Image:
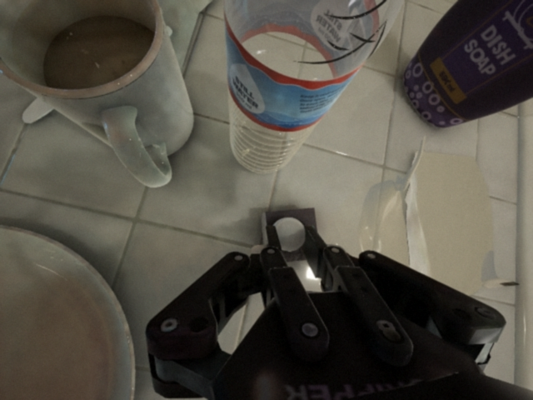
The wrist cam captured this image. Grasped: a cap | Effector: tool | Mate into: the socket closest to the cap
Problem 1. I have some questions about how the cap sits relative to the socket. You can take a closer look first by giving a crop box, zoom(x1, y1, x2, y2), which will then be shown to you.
zoom(230, 180, 330, 280)
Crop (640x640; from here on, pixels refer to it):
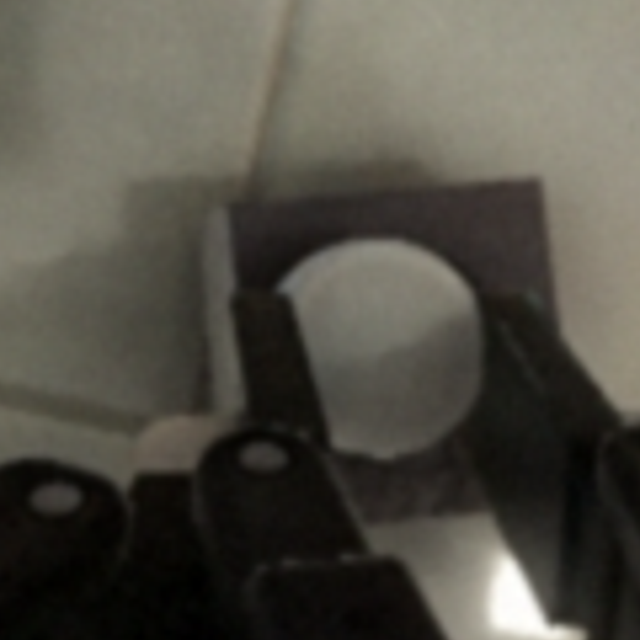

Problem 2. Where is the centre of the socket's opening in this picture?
(397, 345)

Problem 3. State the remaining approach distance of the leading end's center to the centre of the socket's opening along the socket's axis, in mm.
Can't tell exactly from nearly end-on: roughly 0 to 13 mm. A look from the side would help.

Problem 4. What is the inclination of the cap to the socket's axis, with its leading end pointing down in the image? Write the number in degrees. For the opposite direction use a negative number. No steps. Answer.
0

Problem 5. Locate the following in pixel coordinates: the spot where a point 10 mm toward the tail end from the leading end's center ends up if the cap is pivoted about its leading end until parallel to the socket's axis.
(382, 346)

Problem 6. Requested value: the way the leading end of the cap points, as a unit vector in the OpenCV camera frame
[-0.11, 0.14, 0.98]

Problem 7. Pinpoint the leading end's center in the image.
(363, 345)

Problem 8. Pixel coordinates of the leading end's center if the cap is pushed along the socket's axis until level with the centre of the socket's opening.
(358, 345)

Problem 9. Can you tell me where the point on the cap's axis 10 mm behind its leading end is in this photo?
(379, 346)

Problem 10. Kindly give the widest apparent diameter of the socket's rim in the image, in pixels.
215 px

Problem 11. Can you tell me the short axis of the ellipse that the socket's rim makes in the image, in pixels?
205 px
